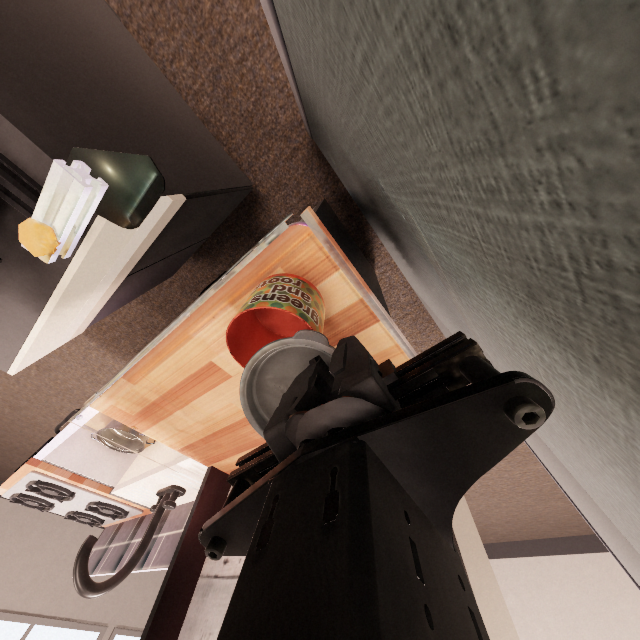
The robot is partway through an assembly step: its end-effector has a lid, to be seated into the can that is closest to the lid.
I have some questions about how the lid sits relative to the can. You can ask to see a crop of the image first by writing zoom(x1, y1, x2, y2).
zoom(210, 300, 450, 540)
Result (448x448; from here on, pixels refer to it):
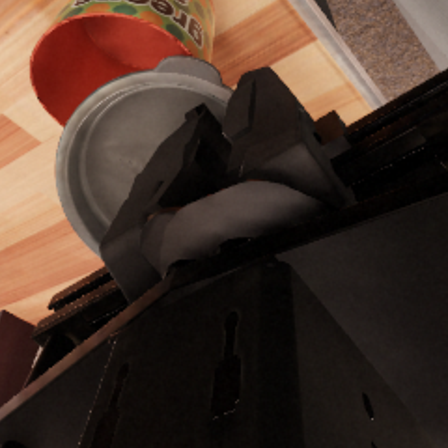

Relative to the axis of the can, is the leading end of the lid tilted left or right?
Right

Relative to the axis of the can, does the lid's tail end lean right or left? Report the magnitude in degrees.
Left, 7.3°

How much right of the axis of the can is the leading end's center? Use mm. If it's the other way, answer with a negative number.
+24

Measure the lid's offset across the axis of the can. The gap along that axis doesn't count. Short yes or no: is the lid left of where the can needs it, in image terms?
No

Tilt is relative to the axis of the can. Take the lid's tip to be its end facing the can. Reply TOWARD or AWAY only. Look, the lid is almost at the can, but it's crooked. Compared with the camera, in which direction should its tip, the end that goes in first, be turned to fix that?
TOWARD

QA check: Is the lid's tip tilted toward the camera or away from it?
The tip is tilted 21.8° away from the camera.

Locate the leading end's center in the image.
x=171, y=171

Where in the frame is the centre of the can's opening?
x=118, y=89

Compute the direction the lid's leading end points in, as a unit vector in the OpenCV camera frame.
[0.09, -0.18, 0.98]

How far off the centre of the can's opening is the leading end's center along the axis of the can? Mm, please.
30 mm
